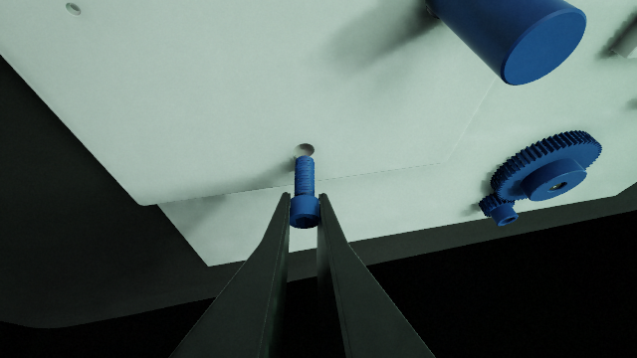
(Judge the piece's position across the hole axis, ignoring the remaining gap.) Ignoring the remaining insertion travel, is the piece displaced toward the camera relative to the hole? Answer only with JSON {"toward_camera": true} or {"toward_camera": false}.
{"toward_camera": false}

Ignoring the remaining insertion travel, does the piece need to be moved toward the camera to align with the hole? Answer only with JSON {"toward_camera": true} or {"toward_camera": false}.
{"toward_camera": true}

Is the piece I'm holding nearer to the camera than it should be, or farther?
It's farther than it should be.

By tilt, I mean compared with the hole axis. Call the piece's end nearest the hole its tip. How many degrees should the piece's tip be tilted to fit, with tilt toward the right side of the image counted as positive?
-9°

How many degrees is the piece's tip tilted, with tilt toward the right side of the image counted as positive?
9°
